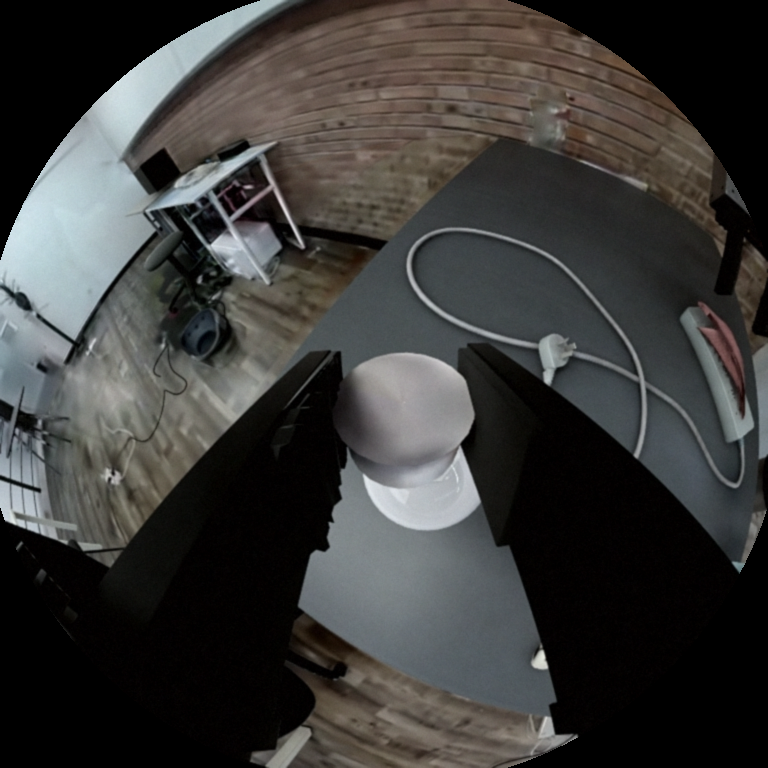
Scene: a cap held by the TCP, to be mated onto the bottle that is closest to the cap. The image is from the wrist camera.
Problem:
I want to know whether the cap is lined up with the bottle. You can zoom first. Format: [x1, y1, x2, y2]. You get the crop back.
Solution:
[310, 340, 470, 500]
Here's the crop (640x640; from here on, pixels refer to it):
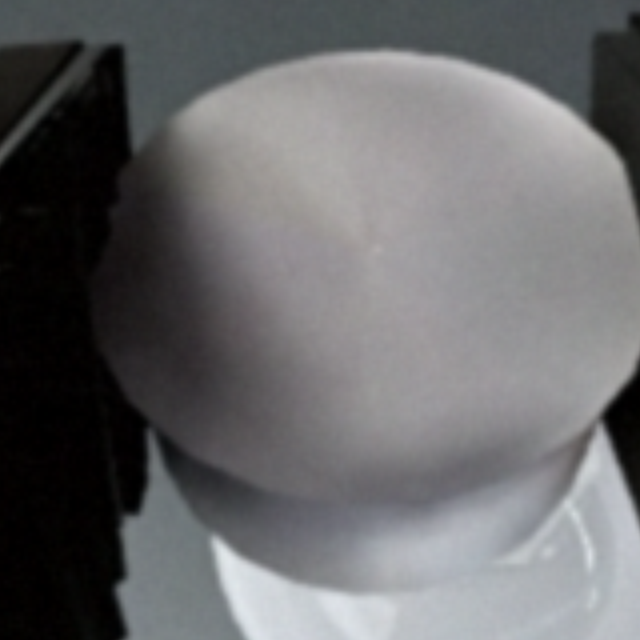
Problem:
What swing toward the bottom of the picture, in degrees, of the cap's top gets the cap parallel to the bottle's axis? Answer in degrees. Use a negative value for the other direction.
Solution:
19
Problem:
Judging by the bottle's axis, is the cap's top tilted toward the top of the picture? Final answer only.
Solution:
Yes
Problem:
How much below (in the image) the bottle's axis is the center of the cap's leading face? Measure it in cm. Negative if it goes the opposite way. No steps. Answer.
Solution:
0.1
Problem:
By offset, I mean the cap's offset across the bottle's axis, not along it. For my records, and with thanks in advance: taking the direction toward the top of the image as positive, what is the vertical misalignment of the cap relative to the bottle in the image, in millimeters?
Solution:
-1 mm
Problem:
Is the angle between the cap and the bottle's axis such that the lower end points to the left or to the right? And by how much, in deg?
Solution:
Left, 6°
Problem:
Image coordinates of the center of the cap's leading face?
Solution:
(374, 389)
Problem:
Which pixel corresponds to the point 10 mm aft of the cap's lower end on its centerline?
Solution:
(373, 306)
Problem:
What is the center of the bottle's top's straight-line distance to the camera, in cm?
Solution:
10.0 cm
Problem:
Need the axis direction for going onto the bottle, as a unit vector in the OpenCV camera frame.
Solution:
[0.17, 0.40, 0.90]
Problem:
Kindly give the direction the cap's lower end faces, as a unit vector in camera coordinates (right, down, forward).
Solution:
[0.06, 0.68, 0.73]
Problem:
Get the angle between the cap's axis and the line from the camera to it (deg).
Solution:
32°
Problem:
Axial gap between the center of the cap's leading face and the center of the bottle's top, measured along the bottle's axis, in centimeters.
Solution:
Can't tell exactly from nearly end-on: probably 1.2 to 2.3 cm. A side view would help.
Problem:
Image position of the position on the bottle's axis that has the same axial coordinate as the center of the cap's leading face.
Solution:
(446, 377)
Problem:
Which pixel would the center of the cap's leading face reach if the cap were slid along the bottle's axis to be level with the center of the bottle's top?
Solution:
(399, 440)
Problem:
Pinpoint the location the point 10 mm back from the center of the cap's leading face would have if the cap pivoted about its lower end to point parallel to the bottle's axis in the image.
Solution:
(357, 354)
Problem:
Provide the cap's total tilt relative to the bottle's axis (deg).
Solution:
20°
